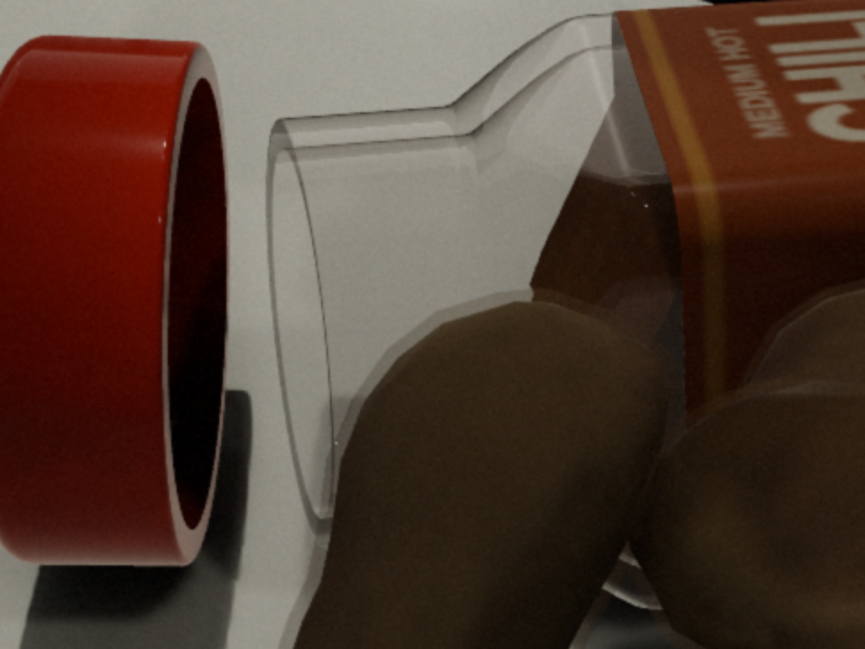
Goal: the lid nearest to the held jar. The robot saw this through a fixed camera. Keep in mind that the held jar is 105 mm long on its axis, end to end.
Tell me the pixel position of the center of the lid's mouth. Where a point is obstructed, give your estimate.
(199, 302)
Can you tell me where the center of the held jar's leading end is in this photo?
(301, 333)
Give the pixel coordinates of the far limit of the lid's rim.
(223, 304)
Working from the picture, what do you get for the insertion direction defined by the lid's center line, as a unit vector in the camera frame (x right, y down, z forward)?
[-0.98, -0.03, -0.21]
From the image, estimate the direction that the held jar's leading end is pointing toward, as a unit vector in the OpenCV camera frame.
[-0.98, 0.10, -0.16]
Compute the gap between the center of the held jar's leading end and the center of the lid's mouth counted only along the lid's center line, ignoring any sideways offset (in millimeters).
8.3
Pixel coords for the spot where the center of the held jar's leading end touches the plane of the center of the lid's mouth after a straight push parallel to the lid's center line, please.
(202, 330)
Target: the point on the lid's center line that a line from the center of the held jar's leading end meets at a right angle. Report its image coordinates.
(299, 305)
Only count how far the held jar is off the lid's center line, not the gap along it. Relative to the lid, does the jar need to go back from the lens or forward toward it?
Forward toward the lens, 3.3 mm.
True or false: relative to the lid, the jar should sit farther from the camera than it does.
False
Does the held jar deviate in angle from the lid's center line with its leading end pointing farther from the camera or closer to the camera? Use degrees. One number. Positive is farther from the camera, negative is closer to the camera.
3
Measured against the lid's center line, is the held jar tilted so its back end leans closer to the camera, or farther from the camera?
Closer
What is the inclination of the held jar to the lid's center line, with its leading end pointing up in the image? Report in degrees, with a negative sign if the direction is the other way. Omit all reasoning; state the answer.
-7
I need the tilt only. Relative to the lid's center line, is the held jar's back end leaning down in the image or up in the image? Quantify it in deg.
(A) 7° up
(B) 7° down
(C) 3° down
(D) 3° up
A
